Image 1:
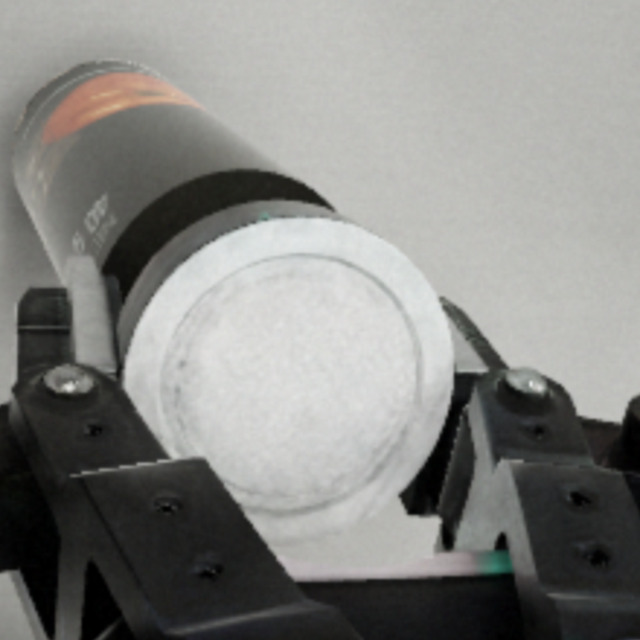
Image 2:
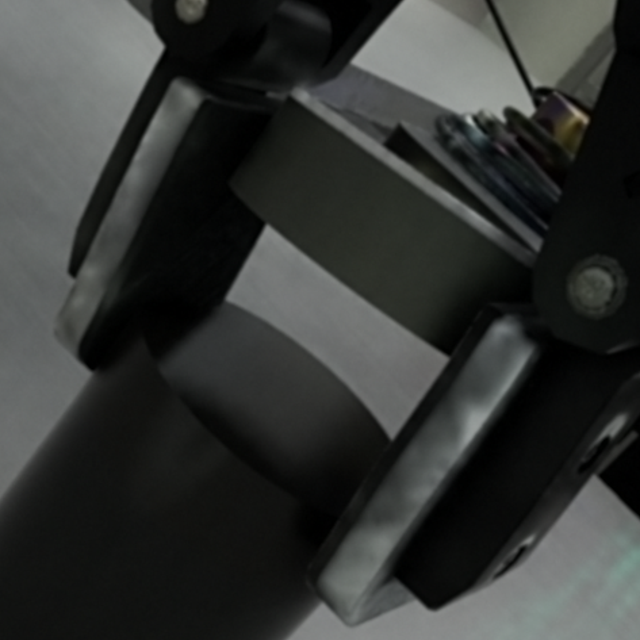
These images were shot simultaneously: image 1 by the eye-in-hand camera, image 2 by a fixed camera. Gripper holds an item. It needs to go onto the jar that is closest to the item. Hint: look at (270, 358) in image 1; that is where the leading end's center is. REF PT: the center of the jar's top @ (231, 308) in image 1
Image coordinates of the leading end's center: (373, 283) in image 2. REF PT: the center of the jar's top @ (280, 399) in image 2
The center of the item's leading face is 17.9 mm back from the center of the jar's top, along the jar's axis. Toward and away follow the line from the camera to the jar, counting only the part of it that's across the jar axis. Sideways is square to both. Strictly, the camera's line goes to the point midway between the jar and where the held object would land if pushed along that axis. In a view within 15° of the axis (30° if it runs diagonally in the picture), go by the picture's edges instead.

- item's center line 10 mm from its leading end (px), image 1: (288, 382)
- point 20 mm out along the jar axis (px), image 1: (279, 367)
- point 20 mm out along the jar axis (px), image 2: (386, 273)
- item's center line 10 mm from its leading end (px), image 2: (427, 211)
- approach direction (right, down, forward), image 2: [-0.57, 0.71, 0.41]
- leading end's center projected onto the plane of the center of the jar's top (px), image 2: (279, 396)
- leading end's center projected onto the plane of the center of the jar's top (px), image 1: (228, 306)
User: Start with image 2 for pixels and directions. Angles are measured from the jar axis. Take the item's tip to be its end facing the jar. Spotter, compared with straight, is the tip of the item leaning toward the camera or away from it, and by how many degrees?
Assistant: Toward the camera, 10°
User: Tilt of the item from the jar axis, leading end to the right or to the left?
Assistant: right
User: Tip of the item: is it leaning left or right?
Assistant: Right.
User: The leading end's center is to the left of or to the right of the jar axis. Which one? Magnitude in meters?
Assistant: 0.0004 m left
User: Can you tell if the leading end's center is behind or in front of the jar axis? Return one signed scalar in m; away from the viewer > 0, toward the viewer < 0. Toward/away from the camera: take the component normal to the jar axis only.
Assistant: 0.0005
